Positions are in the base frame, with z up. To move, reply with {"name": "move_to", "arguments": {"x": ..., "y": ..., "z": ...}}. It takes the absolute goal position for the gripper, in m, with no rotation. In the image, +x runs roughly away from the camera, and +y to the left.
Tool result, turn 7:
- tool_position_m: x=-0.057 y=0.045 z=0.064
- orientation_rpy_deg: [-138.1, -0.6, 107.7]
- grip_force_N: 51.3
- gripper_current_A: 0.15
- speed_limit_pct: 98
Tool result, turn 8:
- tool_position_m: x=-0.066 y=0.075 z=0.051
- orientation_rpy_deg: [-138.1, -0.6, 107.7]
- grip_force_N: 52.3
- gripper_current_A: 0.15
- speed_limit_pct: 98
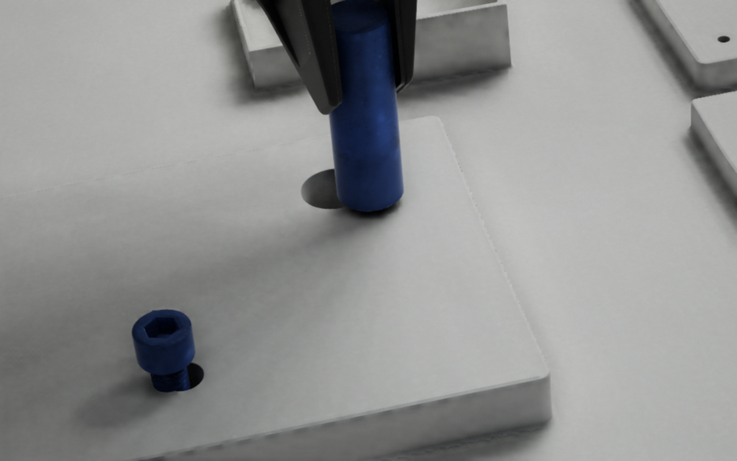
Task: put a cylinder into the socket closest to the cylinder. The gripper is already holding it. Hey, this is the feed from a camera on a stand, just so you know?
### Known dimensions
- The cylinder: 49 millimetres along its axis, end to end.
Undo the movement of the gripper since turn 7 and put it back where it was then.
{"name": "move_to", "arguments": {"x": -0.057, "y": 0.045, "z": 0.064}}
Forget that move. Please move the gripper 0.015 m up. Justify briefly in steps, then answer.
Now at x=-0.066 y=0.075 z=0.051
Move by x=0.000 y=0.000 z=0.015
x: -0.066 + 0.000 = -0.066
y: 0.075 + 0.000 = 0.075
z: 0.051 + 0.015 = 0.066
Answer: {"name": "move_to", "arguments": {"x": -0.066, "y": 0.075, "z": 0.066}}
